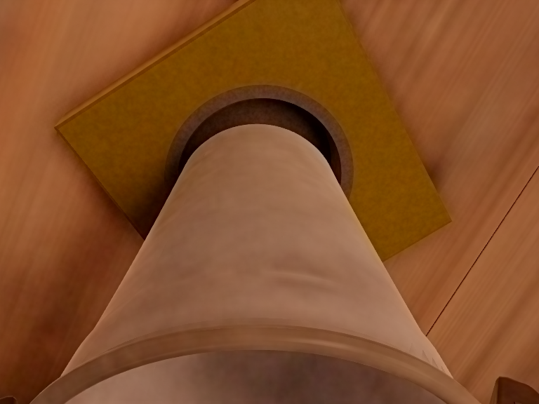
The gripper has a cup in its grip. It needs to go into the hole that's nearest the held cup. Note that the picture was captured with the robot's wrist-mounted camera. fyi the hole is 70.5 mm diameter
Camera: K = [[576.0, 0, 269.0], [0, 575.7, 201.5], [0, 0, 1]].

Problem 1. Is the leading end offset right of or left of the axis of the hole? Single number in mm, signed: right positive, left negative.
-3
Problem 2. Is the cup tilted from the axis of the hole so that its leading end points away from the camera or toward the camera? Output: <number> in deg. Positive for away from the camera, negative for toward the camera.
-8.3
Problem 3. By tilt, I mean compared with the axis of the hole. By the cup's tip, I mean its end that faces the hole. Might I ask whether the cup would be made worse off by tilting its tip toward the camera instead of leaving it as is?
Yes
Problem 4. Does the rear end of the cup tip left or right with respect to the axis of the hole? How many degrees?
left, 9.9°
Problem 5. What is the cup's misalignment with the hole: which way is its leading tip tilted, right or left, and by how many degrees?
Right, 9.9 degrees
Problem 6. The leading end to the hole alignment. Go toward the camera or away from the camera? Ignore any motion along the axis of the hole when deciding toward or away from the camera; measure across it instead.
away
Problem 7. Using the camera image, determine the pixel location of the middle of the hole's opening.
[260, 180]
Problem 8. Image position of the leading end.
[257, 192]
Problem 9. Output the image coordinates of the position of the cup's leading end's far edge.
[279, 250]
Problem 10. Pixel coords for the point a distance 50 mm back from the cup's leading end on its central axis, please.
[257, 273]
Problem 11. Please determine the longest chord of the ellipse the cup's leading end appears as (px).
152 px
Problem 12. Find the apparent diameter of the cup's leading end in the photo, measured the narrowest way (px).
129 px
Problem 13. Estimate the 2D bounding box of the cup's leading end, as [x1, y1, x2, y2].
[181, 122, 333, 253]
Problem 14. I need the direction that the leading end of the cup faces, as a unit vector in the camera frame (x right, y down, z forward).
[-0.01, -0.54, 0.84]
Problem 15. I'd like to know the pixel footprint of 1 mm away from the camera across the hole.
2.2
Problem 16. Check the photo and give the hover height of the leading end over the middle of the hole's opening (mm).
16 mm
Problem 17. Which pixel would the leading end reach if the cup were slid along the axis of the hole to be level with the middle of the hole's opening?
[253, 179]
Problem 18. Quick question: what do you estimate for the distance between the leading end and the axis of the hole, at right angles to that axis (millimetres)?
3 mm
